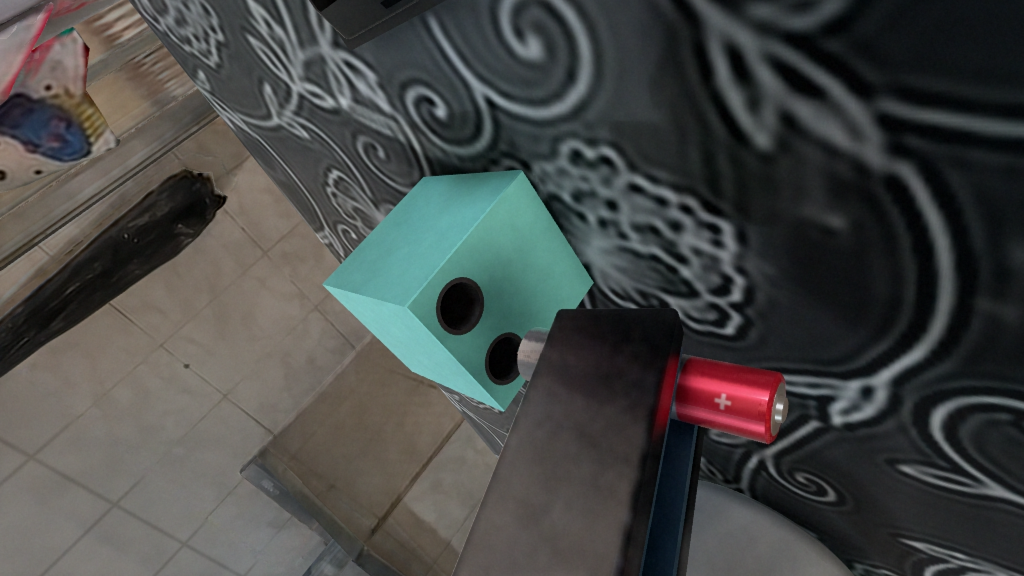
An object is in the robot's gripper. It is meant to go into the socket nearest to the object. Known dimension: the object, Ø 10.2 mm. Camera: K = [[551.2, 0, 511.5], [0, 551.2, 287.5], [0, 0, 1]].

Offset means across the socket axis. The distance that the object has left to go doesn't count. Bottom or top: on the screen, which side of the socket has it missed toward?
bottom

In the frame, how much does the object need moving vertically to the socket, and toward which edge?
5.7 mm, toward the top edge

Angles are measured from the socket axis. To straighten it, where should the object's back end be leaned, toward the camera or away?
It should be leaned toward the camera.

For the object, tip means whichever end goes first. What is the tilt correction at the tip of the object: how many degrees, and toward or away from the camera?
11° away from the camera

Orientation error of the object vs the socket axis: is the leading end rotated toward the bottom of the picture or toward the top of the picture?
down

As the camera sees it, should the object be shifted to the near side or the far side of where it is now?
the far side

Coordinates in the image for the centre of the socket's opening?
(460, 306)

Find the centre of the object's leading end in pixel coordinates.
(531, 353)

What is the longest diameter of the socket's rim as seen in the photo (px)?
49

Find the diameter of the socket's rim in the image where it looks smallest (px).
39

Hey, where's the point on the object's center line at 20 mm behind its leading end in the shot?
(627, 375)

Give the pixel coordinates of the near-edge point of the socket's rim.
(441, 300)

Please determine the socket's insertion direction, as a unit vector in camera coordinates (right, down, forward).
[-0.65, -0.11, 0.75]

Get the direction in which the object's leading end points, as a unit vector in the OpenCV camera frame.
[-0.79, -0.11, 0.61]

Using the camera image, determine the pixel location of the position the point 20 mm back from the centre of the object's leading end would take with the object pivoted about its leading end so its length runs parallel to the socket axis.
(614, 378)

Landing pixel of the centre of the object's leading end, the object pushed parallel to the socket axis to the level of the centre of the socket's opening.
(447, 328)

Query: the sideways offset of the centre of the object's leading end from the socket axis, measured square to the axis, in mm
6.0
